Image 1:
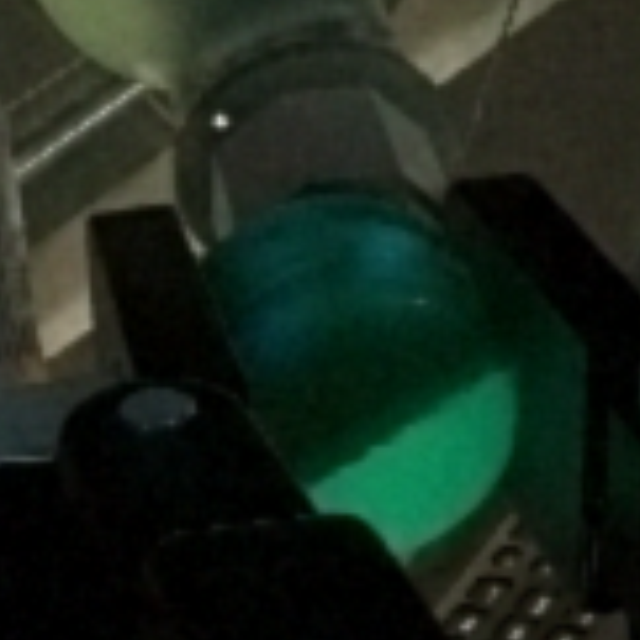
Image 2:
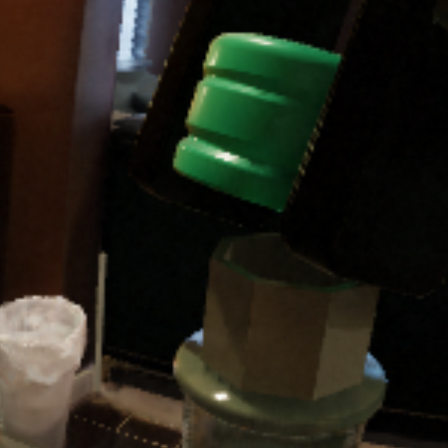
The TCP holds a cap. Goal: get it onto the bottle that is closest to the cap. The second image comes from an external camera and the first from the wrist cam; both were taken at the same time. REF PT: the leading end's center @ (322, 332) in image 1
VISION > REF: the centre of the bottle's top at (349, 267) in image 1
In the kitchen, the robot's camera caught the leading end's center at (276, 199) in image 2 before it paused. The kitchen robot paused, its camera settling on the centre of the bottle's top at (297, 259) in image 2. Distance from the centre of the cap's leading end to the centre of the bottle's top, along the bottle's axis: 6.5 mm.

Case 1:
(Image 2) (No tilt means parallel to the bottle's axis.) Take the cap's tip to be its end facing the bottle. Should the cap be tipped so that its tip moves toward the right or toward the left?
Its tip should move toward the right.

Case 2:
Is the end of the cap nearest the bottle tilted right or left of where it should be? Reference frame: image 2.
left

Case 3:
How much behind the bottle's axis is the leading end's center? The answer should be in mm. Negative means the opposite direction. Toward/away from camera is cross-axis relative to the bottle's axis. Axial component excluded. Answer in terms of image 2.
2

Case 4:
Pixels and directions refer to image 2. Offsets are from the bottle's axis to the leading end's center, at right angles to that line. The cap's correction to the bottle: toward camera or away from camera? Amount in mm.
Toward camera, 2 mm.

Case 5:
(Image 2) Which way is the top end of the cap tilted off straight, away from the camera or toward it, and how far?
Away from the camera, 8.6 degrees

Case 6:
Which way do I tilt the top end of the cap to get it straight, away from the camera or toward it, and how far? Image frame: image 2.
Toward the camera, 8.6 degrees

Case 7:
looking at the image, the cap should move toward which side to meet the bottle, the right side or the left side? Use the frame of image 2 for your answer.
the right side

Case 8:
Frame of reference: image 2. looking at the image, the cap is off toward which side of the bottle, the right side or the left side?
the left side

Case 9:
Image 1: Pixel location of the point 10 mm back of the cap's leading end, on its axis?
(348, 391)

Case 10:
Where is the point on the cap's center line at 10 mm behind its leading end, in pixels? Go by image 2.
(301, 118)

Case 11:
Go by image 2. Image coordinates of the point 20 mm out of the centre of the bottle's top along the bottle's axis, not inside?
(320, 90)

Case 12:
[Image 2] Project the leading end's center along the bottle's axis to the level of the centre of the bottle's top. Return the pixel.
(270, 250)

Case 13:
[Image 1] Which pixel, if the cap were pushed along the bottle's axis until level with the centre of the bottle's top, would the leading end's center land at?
(307, 283)

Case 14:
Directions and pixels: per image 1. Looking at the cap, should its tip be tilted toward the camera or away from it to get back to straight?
toward
